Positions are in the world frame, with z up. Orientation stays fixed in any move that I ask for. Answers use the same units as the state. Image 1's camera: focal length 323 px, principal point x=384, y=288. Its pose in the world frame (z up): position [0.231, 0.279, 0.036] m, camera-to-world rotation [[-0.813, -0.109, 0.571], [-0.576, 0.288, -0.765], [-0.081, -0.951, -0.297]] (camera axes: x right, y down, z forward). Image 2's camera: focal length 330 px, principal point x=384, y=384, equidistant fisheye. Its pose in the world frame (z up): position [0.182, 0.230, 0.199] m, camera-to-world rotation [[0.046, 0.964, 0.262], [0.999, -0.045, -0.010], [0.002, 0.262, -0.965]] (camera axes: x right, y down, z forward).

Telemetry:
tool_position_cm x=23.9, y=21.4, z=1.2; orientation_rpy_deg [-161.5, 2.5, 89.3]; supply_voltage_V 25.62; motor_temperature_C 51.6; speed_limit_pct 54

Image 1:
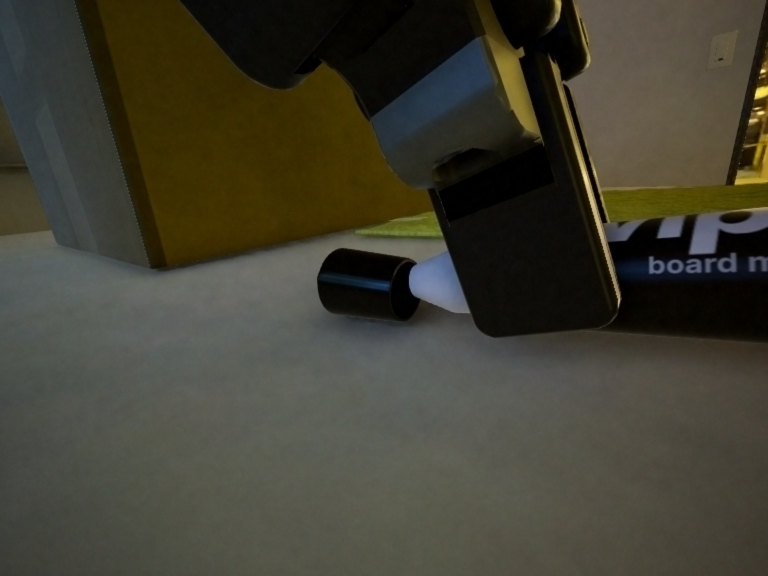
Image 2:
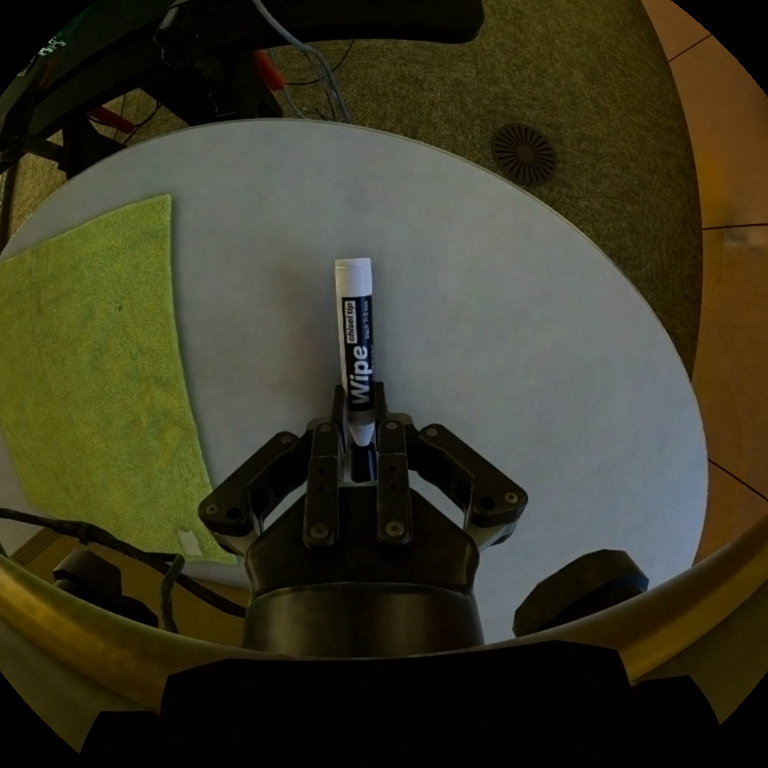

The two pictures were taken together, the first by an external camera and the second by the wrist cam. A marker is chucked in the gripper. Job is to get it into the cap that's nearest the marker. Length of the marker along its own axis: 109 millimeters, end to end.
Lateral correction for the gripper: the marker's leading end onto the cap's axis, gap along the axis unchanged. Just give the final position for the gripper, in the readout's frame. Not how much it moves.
x=23.9, y=21.3, z=0.9
